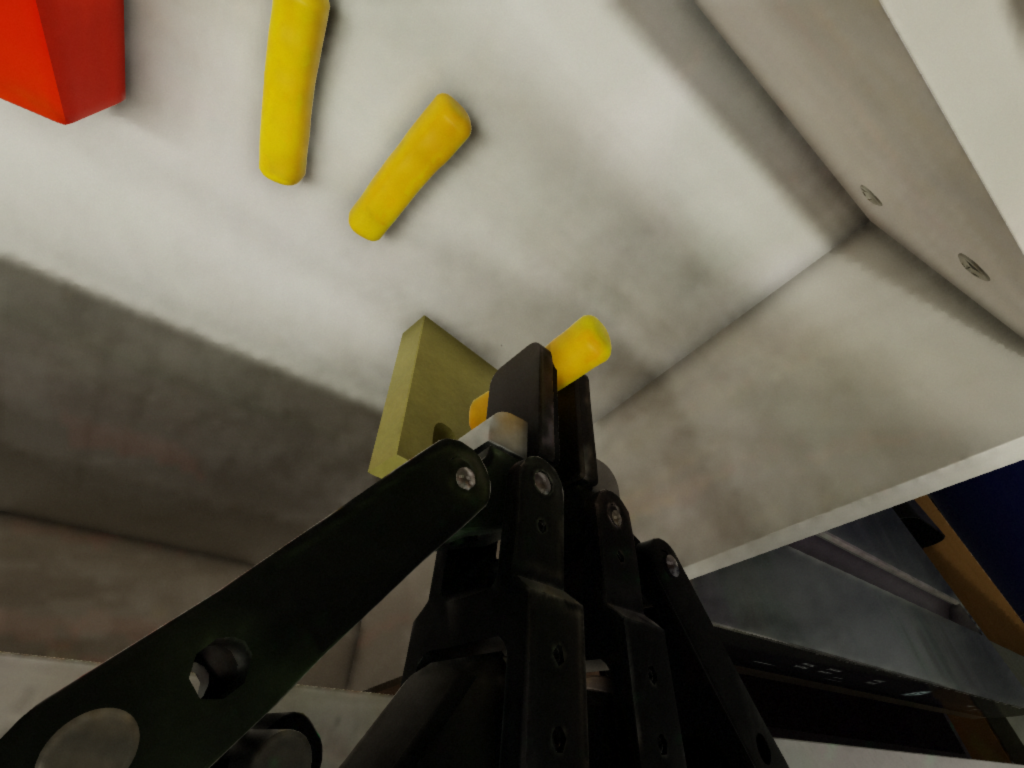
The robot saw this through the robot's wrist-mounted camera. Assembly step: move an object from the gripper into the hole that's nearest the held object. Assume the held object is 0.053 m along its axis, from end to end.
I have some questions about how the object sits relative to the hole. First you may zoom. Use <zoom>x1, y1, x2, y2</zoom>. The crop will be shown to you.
<zoom>380, 280, 640, 540</zoom>
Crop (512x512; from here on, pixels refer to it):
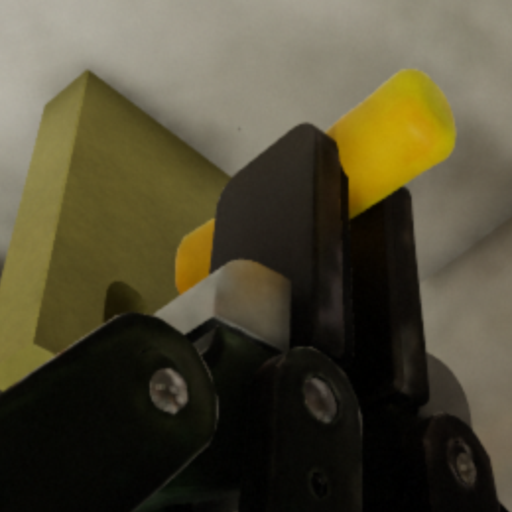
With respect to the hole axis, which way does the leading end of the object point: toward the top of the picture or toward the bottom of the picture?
Down
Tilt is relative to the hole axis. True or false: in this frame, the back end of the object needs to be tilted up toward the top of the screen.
False
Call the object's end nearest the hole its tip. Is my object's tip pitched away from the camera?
Yes.
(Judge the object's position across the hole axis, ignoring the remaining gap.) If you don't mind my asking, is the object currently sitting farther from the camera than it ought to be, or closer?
closer
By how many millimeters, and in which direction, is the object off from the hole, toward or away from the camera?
9 mm toward the camera
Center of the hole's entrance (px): (127, 321)
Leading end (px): (189, 282)
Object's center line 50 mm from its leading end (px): (421, 115)
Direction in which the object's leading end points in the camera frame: [-0.67, 0.50, 0.55]
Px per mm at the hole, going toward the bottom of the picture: 5.2
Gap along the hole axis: 24 mm
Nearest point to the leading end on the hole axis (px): (217, 267)
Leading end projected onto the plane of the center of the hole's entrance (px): (97, 338)
